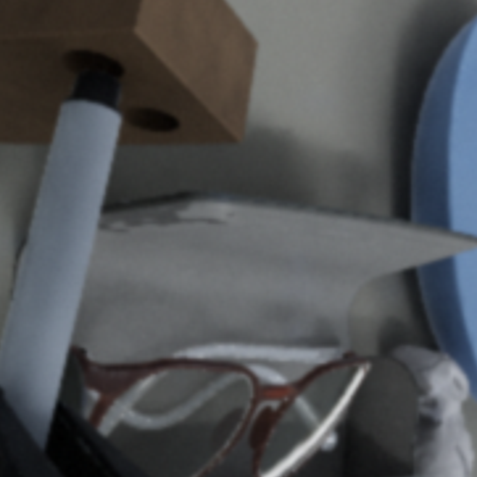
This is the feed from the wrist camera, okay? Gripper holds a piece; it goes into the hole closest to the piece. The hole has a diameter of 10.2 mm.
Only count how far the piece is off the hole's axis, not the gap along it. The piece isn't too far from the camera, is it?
No, it isn't.
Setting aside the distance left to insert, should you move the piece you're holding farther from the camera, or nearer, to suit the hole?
Farther
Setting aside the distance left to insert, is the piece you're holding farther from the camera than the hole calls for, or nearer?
Nearer
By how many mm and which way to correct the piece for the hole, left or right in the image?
1.6 mm left
